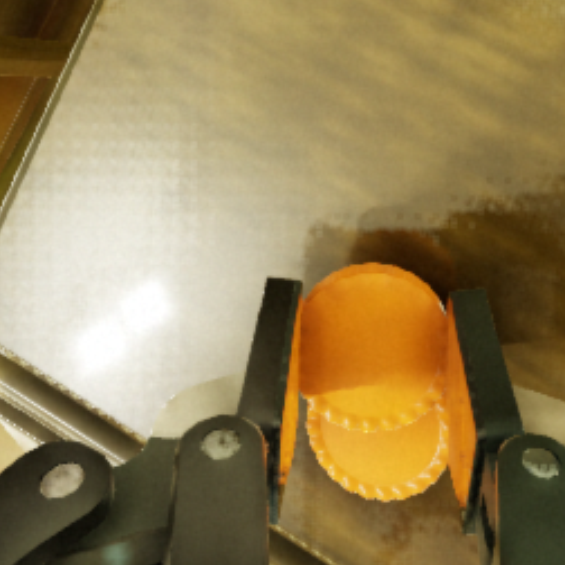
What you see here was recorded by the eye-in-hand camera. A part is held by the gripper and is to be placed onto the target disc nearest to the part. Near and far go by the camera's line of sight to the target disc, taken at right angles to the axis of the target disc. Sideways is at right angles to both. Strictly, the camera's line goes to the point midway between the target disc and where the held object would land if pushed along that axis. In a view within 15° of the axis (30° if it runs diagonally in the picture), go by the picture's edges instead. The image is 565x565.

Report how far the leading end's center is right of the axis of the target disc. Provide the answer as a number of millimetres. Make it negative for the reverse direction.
-8.0

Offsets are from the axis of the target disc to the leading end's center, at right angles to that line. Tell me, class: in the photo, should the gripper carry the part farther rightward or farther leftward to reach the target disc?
It should carry it farther rightward.

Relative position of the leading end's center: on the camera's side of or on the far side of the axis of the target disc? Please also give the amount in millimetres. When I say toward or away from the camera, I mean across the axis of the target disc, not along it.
19.9 mm to the camera's side

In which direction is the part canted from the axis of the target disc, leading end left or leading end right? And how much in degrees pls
11° left

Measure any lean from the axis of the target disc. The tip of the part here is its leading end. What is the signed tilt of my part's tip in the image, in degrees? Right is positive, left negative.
-11°

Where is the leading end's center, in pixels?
(371,339)

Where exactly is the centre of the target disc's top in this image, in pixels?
(378,428)

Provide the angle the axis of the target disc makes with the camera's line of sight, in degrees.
28

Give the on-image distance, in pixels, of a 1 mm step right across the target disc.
4.8

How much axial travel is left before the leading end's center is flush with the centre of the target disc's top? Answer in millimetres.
6.3 mm

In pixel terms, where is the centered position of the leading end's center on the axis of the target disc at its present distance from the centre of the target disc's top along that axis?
(373,443)

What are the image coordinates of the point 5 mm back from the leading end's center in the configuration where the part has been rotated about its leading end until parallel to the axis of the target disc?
(367,348)

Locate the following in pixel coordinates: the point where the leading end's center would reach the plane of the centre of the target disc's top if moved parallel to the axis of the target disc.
(377,328)
